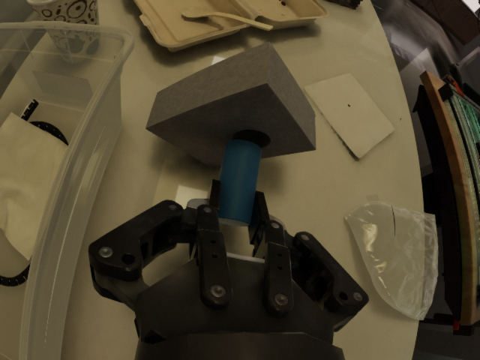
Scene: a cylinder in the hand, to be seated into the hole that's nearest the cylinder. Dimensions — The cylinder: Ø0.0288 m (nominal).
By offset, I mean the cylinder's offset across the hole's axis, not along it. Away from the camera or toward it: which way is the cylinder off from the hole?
away
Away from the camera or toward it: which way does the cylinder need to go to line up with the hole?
toward
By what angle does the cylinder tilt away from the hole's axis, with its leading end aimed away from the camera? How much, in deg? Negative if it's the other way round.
0
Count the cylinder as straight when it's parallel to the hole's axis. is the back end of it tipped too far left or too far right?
left
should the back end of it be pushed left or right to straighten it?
right
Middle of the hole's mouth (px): (251, 139)
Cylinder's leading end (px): (243, 148)
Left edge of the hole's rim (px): (232, 137)
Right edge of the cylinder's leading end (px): (261, 151)
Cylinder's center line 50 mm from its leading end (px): (232, 210)
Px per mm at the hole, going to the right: 1.3
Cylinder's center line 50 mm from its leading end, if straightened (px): (236, 210)
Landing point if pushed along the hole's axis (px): (244, 141)
